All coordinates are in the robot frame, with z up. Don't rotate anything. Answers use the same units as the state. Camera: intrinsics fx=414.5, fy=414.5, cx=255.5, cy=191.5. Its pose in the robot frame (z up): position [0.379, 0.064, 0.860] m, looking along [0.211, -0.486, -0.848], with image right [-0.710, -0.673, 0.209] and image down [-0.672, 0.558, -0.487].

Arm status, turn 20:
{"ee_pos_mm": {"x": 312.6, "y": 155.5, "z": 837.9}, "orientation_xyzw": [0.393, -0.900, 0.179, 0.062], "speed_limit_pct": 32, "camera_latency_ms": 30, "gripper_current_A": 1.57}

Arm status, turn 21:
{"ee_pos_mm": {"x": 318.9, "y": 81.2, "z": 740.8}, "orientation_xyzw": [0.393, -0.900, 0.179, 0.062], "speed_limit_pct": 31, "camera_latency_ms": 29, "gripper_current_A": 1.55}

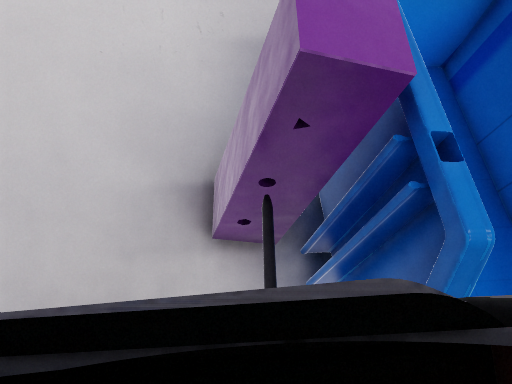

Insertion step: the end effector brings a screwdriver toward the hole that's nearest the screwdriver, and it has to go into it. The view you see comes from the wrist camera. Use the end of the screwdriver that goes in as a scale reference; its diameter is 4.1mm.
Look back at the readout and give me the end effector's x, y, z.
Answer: {"x": 318.9, "y": 81.2, "z": 740.8}

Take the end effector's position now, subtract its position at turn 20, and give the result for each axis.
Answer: {"x": 6.3, "y": -74.3, "z": -97.1}

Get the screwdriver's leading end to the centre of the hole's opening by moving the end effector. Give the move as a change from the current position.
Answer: {"x": 5.2, "y": -8.1, "z": -6.4}

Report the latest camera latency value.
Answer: 29 ms
